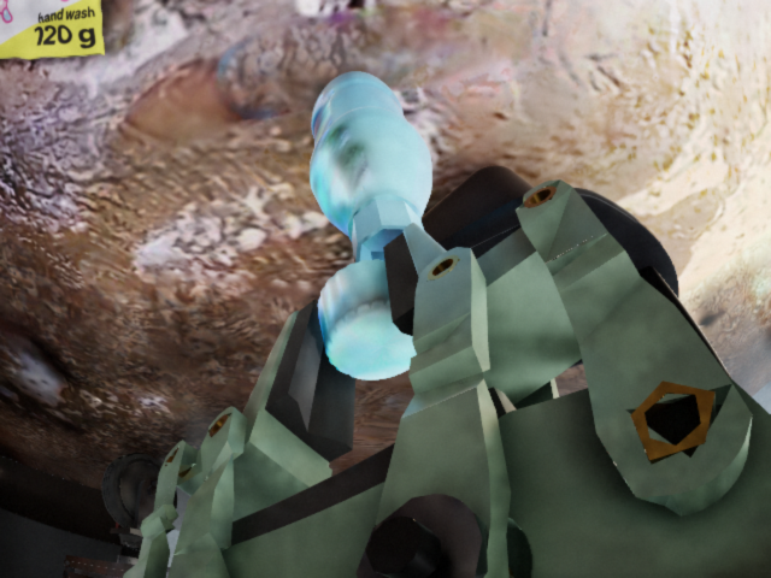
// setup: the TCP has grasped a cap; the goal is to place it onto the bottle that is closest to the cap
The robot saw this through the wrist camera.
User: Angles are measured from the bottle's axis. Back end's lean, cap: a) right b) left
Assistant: a
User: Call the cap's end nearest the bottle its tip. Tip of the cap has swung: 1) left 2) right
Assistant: 1
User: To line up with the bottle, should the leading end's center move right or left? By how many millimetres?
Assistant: 10.4 mm right
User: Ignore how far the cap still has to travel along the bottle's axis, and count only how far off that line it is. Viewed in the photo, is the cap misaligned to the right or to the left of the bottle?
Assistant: Left
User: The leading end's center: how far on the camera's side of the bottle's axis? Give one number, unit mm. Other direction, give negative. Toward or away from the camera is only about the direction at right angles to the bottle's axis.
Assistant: -1.0
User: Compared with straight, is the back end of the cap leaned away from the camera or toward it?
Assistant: Toward the camera
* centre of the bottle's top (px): (392, 255)
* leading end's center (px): (368, 301)
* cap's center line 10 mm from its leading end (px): (375, 322)
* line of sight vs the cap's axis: 40 degrees
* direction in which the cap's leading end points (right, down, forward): [-0.23, -0.59, 0.77]
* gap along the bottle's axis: 18.5 mm
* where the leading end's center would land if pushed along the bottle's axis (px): (362, 263)
